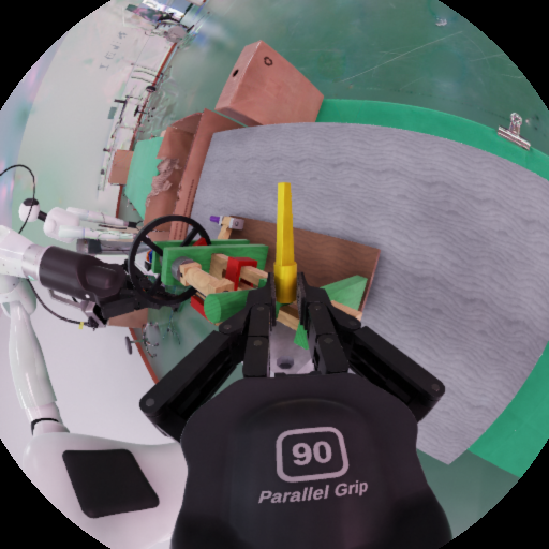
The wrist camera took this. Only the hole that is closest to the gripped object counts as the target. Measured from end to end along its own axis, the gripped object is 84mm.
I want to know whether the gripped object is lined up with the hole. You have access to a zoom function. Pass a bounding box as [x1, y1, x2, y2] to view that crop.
[170, 180, 390, 400]
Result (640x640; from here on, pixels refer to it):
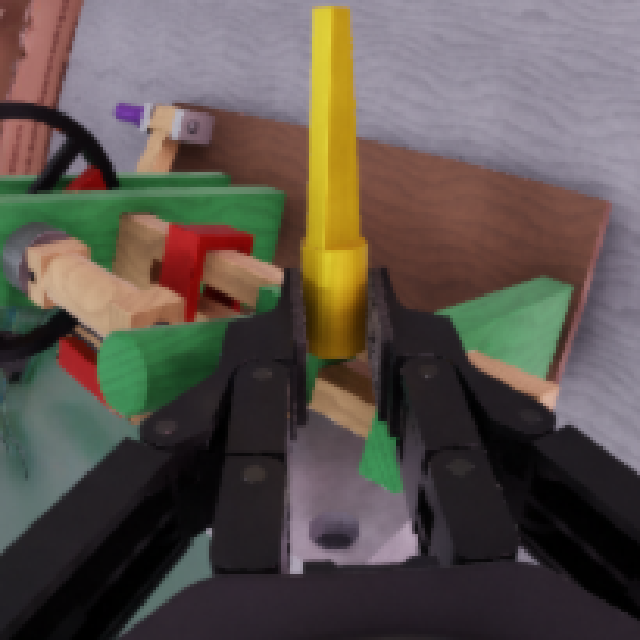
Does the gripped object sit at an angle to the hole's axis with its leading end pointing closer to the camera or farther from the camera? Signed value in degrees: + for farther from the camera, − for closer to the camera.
-11
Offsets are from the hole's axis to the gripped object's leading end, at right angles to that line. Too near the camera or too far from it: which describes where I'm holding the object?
Too near the camera.
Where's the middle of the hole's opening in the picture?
(334, 530)
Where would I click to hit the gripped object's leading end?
(334, 345)
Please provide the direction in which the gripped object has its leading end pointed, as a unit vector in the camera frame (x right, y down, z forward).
[0.02, 0.95, 0.32]
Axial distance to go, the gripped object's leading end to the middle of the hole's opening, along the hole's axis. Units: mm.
81 mm
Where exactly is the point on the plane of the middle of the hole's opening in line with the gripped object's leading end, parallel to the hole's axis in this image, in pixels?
(334, 537)
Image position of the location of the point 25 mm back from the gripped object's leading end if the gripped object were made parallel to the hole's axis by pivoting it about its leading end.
(333, 260)
